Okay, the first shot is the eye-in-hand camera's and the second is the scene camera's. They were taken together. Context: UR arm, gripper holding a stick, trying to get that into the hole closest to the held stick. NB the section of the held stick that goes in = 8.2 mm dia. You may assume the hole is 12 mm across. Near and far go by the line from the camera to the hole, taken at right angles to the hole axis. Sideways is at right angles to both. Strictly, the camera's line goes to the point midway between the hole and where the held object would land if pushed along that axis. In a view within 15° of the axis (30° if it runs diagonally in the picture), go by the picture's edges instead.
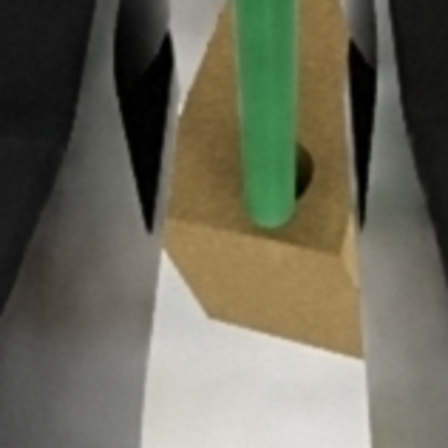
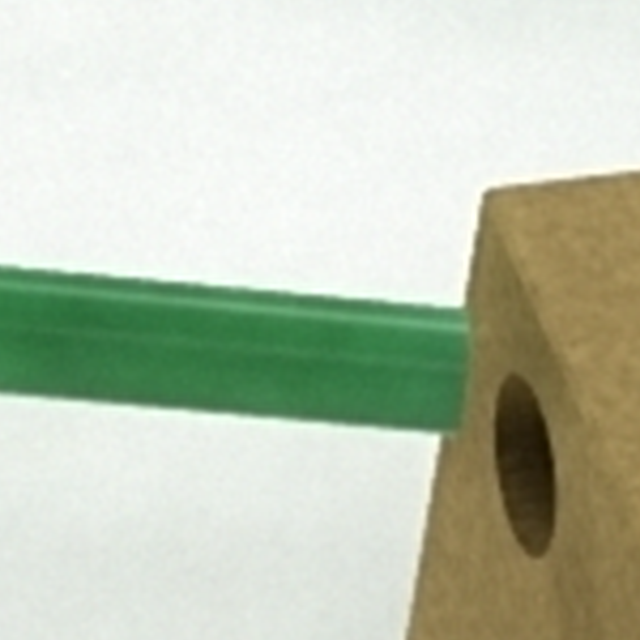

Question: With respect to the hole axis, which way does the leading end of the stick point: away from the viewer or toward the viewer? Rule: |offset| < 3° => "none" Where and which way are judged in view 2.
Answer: Toward
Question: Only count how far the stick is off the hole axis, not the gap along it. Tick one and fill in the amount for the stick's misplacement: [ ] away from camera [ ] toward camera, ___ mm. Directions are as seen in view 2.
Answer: Toward camera, 4.1 mm
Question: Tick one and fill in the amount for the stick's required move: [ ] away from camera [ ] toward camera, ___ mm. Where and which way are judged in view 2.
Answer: Away from camera, 4.1 mm
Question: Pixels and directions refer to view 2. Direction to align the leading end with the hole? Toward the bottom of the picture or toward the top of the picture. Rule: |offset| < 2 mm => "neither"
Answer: Down
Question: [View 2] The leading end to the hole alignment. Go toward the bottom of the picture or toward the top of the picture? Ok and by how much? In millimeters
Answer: Down, 6.4 mm
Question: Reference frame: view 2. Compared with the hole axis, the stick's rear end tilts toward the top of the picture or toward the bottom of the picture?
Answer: Up
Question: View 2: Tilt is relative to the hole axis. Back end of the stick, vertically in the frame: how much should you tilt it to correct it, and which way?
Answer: 12°, down
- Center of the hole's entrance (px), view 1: x=279, y=172
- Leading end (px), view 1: x=269, y=201
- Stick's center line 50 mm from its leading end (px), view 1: x=267, y=27
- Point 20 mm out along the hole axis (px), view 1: x=246, y=104
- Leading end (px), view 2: x=460, y=372
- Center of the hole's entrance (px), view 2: x=524, y=465
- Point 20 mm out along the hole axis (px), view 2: x=221, y=507
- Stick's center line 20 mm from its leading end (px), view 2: x=142, y=345
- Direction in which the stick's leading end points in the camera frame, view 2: [1.00, 0.09, 0.05]
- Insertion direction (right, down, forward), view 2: [0.96, -0.10, 0.25]
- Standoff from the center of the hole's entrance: 4.6 mm
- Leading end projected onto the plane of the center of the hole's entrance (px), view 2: x=530, y=363
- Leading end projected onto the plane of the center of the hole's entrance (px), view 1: x=277, y=216
